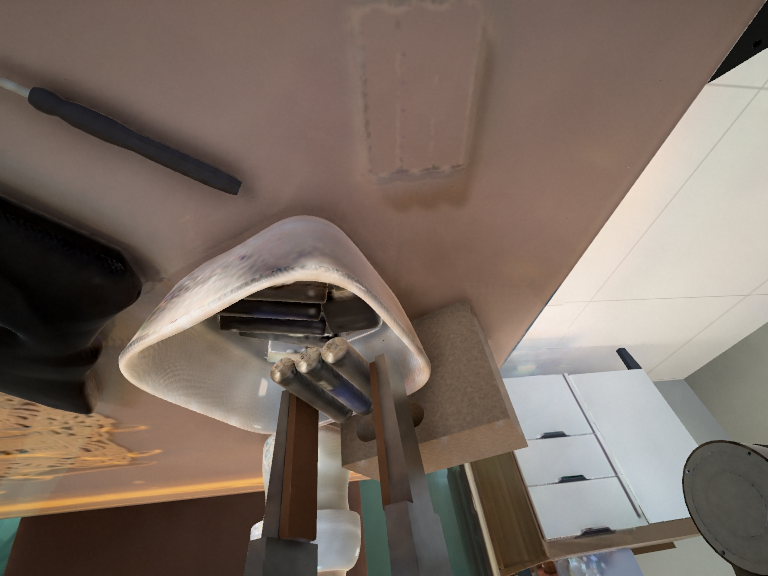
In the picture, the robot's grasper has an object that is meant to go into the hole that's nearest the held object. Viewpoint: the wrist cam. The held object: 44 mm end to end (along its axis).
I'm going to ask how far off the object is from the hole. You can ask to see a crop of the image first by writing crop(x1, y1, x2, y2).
crop(270, 310, 500, 540)
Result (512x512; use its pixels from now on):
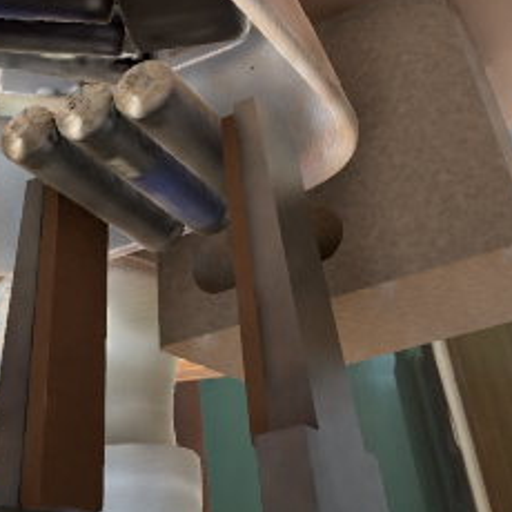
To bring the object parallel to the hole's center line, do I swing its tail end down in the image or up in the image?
down
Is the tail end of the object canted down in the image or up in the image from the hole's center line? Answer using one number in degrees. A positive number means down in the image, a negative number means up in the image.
-2.5
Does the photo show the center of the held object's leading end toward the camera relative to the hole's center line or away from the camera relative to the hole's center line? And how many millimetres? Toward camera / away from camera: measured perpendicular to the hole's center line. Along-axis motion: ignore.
away, 6 mm
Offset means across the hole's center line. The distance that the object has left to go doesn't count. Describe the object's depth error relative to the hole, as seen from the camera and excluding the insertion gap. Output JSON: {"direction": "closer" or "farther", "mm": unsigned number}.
{"direction": "farther", "mm": 6}
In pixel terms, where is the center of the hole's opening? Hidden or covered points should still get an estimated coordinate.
[265, 249]
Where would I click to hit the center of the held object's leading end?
[213, 212]
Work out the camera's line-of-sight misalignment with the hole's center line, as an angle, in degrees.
30.9°
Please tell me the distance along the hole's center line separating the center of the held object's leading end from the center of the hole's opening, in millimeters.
13 mm
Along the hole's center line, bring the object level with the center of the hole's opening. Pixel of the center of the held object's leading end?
[244, 233]
